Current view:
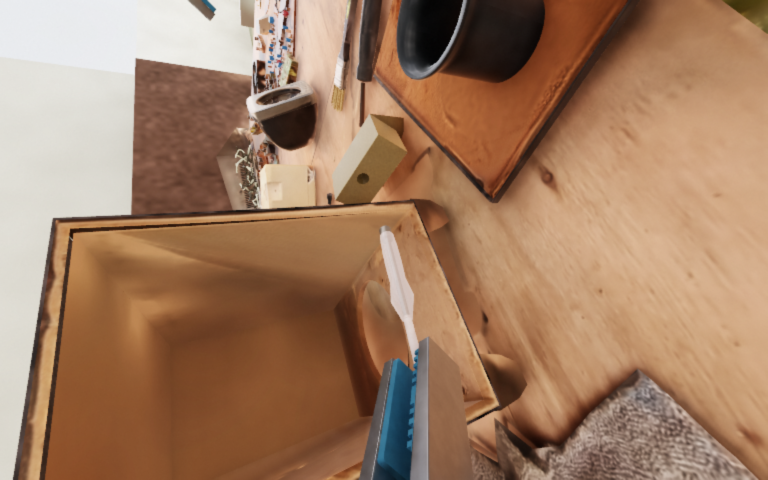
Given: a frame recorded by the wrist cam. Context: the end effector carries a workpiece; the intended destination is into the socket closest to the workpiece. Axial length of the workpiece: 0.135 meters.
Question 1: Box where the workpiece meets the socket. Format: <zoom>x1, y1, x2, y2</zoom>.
<zoom>290, 140, 450, 300</zoom>
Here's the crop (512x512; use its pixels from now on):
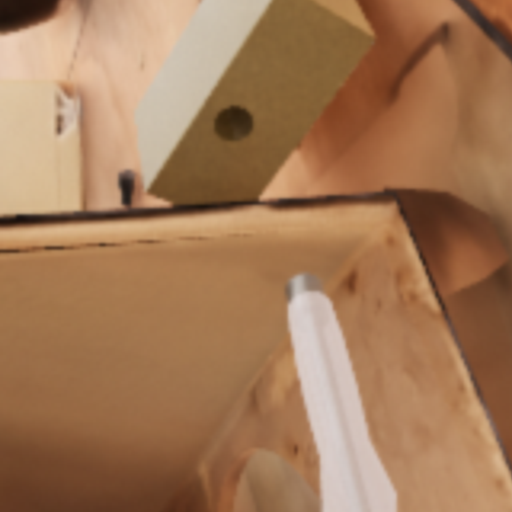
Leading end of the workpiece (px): (303, 287)
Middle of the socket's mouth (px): (233, 124)
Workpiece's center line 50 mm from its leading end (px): (346, 454)
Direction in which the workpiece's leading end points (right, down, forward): [-0.16, -0.65, 0.74]
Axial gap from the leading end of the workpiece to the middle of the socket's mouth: 74.0 mm
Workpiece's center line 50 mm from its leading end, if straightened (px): (354, 456)
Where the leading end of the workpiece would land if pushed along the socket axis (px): (253, 119)

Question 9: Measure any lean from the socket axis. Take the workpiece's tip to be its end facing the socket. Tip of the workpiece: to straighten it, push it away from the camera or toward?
Toward

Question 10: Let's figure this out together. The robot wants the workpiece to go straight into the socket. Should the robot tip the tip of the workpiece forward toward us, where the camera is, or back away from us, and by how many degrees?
Forward toward us, 2 degrees.

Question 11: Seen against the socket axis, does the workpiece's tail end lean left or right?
Left
